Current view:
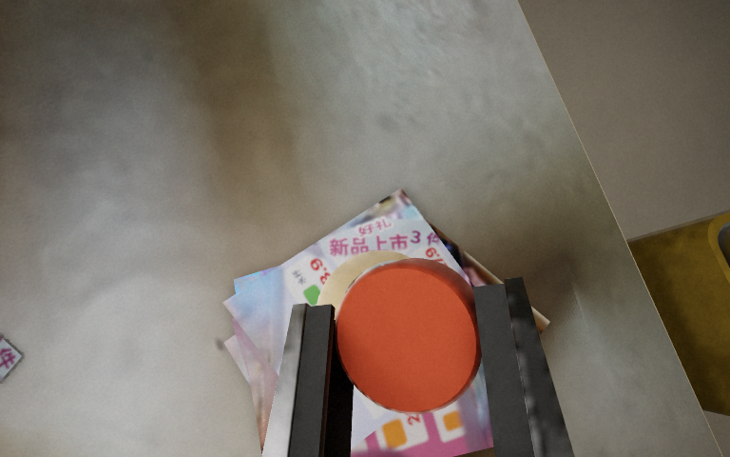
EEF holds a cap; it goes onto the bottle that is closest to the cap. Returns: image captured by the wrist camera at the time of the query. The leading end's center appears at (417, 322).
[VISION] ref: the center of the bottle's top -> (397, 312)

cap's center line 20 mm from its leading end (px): (402, 339)
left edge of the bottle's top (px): (343, 312)
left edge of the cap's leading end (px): (356, 317)
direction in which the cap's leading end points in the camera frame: [0.31, 0.00, 0.95]

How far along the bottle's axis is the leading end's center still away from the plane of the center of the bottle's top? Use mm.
Hard to tell when looking along the axis: about 0 to 15 mm. A look from the side would help.
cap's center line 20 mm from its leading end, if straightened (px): (433, 322)
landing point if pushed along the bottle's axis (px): (410, 322)

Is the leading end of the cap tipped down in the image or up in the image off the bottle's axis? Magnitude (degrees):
up, 12.6 deg

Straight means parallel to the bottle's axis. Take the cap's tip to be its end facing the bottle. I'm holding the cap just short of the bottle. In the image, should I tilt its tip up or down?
Down

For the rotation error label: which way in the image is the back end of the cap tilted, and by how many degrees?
Left, 22.6°

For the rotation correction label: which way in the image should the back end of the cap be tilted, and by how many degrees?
Right, 22.6°

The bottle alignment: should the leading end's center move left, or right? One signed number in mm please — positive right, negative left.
-4.2

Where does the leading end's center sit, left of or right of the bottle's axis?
right

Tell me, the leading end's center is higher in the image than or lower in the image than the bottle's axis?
lower

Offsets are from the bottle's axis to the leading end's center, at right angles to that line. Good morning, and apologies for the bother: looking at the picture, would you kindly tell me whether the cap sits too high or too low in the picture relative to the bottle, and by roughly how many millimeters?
Too low, by 3.3 mm
